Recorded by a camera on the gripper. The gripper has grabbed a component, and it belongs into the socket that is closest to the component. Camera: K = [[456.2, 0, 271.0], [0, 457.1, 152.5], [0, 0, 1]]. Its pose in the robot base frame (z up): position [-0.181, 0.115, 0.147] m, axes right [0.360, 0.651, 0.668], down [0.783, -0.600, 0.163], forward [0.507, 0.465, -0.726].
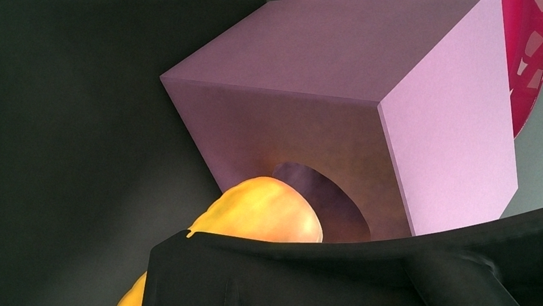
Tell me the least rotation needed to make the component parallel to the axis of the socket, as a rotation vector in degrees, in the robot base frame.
[-10, 0, -8]
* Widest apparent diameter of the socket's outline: 124 px
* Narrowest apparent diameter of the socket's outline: 56 px

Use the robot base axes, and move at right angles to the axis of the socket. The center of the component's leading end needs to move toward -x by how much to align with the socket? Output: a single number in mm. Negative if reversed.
-6

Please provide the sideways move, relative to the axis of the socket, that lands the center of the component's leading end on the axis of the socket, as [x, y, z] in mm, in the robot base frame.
[6.1, 0.0, 3.4]

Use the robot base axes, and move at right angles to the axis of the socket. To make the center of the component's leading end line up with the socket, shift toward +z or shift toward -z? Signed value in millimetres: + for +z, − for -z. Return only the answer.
3

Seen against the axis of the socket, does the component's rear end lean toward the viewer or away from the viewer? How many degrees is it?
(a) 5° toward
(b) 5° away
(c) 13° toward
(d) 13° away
d

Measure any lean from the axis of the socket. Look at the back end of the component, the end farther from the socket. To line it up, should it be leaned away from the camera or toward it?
Toward it

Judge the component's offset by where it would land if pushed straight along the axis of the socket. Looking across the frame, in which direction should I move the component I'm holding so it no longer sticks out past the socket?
To the right.
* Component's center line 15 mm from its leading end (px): (265, 232)

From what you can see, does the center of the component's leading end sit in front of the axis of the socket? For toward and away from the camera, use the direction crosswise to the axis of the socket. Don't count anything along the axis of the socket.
Yes
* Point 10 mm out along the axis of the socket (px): (297, 232)
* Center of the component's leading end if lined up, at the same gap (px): (314, 214)
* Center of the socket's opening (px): (318, 210)
